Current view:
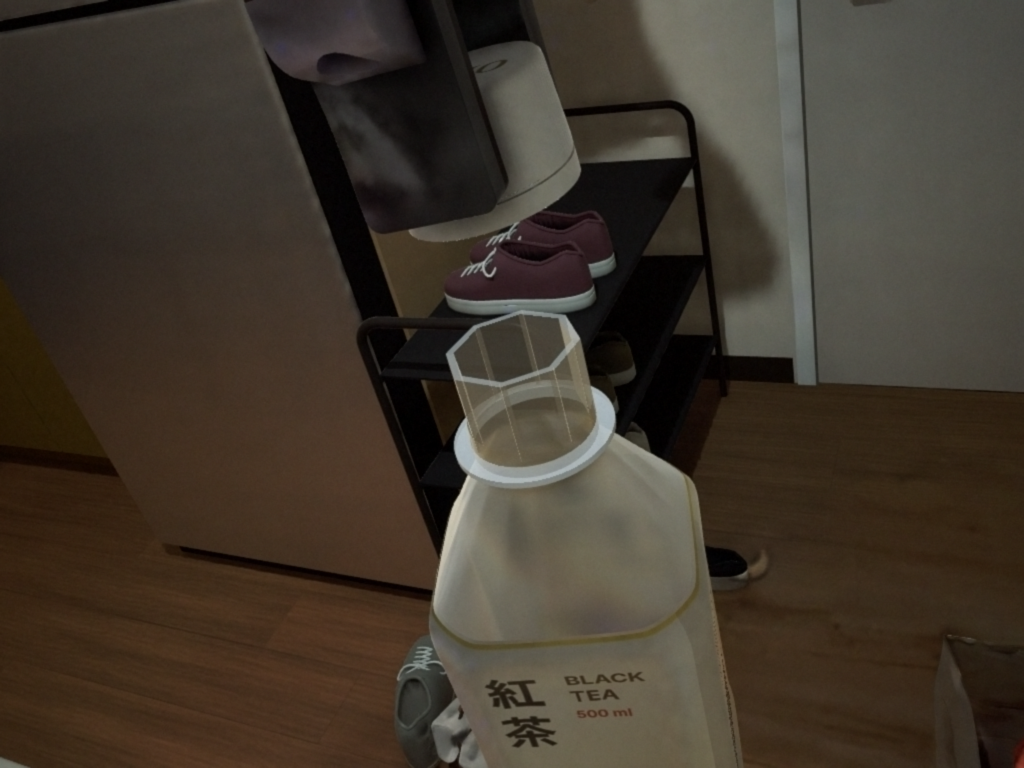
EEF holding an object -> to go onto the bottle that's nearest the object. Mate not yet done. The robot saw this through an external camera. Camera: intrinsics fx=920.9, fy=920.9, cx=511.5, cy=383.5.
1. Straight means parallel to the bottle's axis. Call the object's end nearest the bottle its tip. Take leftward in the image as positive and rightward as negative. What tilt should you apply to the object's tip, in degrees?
5°

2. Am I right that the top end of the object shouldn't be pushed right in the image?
No

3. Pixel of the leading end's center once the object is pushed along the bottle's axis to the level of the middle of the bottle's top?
(530, 340)

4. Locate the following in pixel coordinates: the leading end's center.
(493, 197)

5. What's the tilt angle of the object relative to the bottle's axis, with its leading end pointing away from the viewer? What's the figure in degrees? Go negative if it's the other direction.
-2

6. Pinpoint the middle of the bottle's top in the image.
(511, 346)

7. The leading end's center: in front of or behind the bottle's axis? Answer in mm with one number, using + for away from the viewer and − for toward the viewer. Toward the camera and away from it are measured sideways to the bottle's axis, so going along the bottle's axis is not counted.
0.4

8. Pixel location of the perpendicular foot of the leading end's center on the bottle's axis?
(473, 203)

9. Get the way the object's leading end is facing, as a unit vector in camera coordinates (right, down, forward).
[0.32, 0.80, 0.51]

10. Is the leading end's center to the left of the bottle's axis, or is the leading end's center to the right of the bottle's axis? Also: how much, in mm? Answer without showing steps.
Right, 3.6 mm

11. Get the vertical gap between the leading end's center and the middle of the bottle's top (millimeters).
29.1 mm
